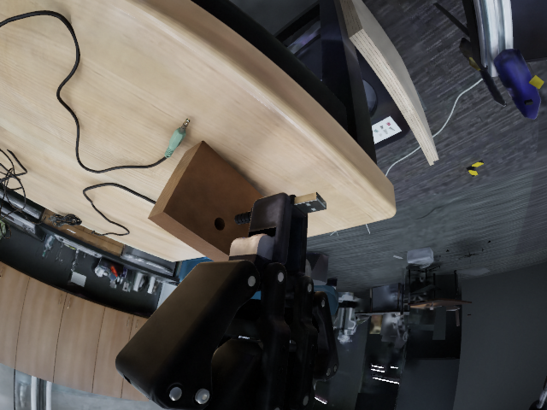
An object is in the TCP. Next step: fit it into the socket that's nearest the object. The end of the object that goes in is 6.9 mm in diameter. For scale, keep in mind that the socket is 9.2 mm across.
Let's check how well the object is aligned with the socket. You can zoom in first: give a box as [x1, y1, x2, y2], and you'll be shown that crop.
[160, 180, 260, 280]
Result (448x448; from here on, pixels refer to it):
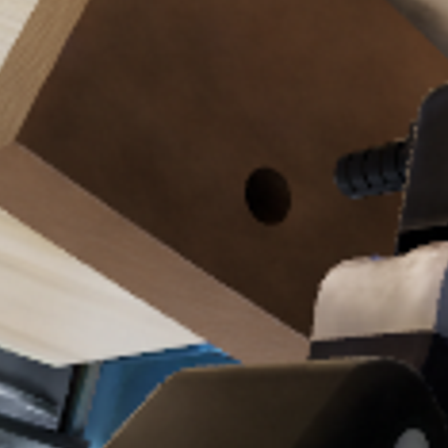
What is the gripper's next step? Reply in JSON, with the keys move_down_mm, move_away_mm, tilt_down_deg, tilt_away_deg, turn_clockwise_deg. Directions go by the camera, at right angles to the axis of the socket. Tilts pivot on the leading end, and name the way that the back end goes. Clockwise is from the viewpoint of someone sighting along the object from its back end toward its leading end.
{"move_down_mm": 0.2, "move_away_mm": 3.0, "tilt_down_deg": 0, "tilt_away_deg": -4, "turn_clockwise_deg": 0}
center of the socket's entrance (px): [268, 196]
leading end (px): [348, 176]
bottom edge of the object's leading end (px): [353, 199]
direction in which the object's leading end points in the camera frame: [-0.82, 0.20, 0.54]
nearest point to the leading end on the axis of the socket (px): [363, 174]
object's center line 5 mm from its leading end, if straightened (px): [372, 171]
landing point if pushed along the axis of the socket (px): [253, 198]
